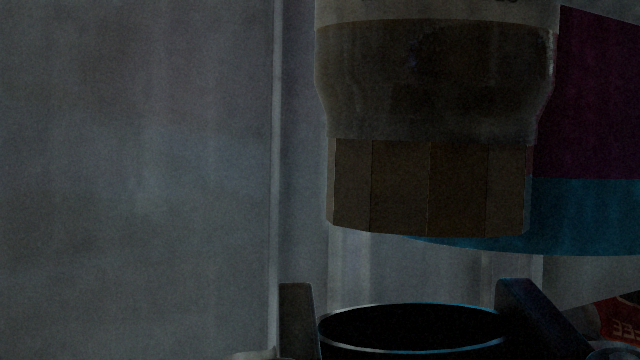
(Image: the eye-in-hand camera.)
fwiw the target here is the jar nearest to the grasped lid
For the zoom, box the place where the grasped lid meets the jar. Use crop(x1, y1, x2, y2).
crop(180, 20, 520, 360)
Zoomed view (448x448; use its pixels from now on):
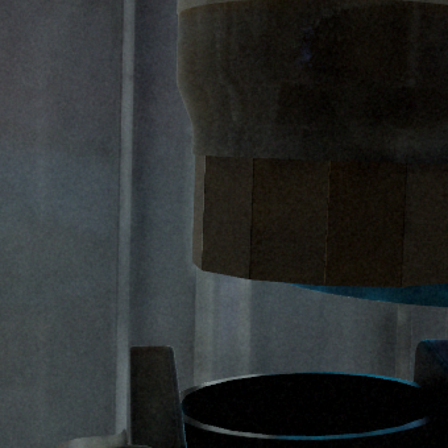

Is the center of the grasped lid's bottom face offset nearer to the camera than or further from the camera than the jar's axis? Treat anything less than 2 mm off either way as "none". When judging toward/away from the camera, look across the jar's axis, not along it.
further

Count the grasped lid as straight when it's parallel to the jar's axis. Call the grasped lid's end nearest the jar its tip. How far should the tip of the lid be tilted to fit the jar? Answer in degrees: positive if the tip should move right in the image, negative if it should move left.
+4.2°

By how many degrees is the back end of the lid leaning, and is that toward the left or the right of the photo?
4.2°, toward the right.

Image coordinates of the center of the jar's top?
(325, 269)

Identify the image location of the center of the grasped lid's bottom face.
(306, 400)

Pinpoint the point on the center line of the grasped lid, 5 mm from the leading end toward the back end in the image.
(307, 432)

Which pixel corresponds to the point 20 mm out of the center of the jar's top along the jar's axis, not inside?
(319, 406)

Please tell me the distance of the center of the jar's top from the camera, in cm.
14.7 cm

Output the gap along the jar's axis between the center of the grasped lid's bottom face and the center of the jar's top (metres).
0.022 m

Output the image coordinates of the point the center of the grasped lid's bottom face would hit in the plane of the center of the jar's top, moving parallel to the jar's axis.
(312, 259)

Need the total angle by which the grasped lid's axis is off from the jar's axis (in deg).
4.2 degrees
